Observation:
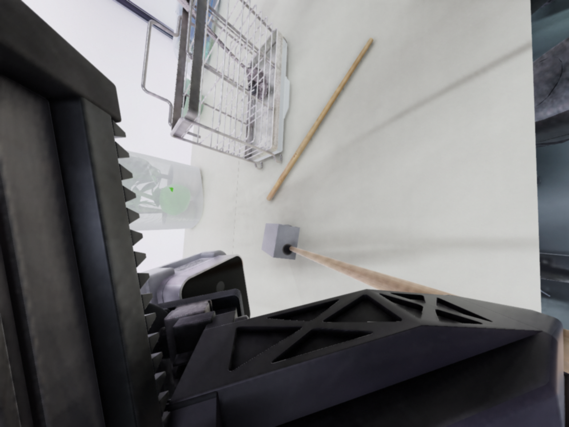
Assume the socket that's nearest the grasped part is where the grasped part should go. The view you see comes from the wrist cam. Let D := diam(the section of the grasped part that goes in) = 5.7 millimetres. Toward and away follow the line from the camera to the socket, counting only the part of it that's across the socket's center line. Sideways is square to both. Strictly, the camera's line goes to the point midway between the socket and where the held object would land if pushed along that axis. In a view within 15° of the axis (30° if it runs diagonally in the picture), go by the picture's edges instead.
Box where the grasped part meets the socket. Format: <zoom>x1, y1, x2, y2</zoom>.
<zoom>250, 200, 350, 300</zoom>
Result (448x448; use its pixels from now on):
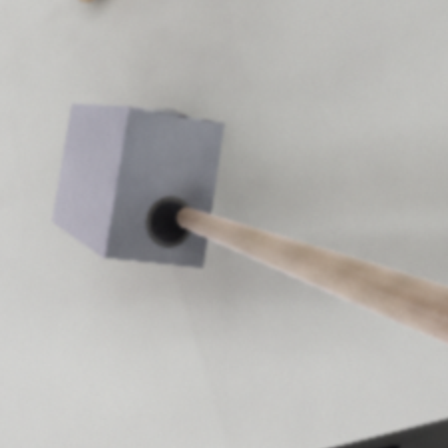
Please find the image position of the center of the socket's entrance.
[169, 222]
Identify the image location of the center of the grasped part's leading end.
[185, 217]
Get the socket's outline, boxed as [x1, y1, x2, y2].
[150, 201, 188, 242]
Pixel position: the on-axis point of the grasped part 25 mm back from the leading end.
[229, 233]
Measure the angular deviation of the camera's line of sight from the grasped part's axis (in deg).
23
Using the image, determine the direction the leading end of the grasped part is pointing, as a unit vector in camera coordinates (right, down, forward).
[-0.34, 0.05, 0.94]
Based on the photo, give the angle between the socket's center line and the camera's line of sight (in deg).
23
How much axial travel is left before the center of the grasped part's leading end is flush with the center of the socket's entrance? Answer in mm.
3.5 mm
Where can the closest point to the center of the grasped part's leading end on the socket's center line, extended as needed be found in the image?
[175, 224]
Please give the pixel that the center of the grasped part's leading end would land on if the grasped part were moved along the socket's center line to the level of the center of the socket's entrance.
[180, 215]
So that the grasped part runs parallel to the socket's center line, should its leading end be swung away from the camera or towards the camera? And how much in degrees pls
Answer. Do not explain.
0 degrees
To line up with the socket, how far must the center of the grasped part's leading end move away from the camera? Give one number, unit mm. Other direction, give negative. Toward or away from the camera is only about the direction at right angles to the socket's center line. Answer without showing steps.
-1.9
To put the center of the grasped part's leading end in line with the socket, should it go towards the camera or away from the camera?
towards
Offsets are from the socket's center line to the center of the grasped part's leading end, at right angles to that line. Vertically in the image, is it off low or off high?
High
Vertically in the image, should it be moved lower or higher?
Lower
